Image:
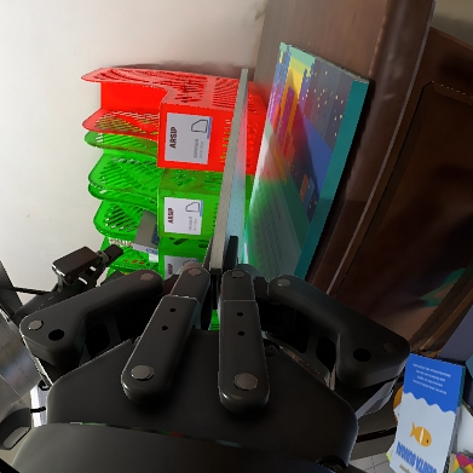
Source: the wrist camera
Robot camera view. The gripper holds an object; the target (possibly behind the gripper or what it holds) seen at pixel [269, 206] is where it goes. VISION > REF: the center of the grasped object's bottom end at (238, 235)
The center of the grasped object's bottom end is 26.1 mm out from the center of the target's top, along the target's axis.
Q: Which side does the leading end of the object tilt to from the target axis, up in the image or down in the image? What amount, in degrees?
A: 1° up
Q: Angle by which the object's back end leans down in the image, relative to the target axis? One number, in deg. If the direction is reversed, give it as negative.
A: 1
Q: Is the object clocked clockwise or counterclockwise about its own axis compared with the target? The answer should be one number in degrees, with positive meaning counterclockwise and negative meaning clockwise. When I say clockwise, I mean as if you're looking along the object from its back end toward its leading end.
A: -19
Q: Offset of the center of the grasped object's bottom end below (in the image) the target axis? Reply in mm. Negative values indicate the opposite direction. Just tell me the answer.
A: 27.5
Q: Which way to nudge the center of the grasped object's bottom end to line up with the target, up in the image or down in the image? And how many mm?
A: 27.5 mm up
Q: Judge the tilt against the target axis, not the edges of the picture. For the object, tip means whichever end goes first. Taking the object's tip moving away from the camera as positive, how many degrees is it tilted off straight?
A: -10°
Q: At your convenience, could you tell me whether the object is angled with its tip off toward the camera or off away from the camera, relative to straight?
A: Toward
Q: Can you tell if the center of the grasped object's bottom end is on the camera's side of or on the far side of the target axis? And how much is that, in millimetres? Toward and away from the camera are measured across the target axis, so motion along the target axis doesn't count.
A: Can't tell exactly from this view: somewhere between 18.0 mm to the camera's side and 3.0 mm to the far side. A closer look or another angle would help.
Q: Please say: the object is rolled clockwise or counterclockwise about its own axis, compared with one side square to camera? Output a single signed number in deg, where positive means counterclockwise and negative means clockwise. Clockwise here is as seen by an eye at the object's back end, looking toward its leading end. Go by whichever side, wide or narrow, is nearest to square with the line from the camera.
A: 33
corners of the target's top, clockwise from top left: (280, 41), (354, 76), (253, 380), (241, 247)
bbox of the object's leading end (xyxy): [221, 67, 248, 362]
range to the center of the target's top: 28.1 cm
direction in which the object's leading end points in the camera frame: [1.00, 0.06, -0.01]
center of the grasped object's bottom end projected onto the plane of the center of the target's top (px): (269, 238)
